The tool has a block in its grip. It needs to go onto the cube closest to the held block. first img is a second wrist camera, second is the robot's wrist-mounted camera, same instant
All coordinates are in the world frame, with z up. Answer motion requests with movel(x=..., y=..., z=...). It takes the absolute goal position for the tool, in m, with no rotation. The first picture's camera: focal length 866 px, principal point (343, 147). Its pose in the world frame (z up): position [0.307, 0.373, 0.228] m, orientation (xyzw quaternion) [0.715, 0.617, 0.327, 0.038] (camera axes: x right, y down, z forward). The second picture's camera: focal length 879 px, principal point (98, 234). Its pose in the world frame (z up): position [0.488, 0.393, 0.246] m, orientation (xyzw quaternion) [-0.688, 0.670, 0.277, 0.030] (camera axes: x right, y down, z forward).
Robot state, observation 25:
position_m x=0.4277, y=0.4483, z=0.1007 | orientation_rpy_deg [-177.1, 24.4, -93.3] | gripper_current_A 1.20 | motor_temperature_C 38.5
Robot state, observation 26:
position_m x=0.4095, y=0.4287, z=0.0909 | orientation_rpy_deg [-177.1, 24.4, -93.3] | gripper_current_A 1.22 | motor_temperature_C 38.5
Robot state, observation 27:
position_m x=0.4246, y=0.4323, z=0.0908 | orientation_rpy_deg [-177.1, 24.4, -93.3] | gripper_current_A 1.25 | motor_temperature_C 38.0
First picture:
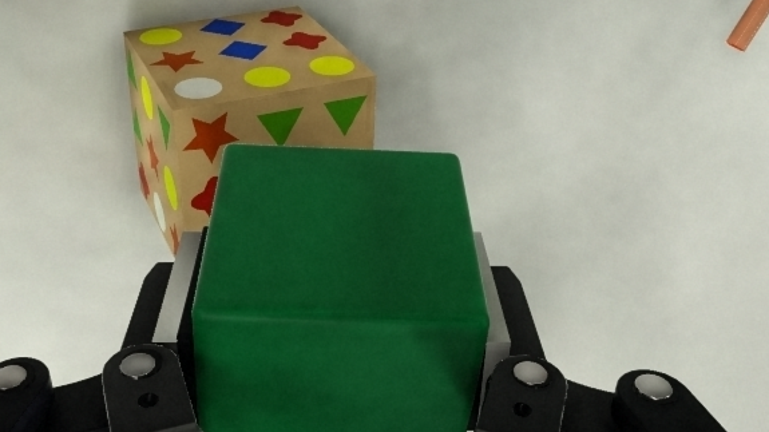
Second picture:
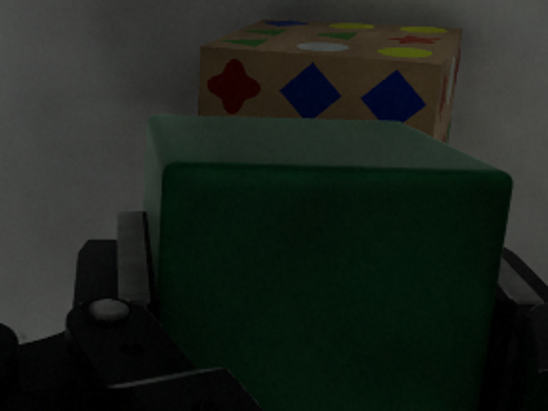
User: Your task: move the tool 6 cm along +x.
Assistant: movel(x=0.4846, y=0.4323, z=0.0908)
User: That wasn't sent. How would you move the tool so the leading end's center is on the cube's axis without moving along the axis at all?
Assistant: movel(x=0.4301, y=0.4315, z=0.0908)
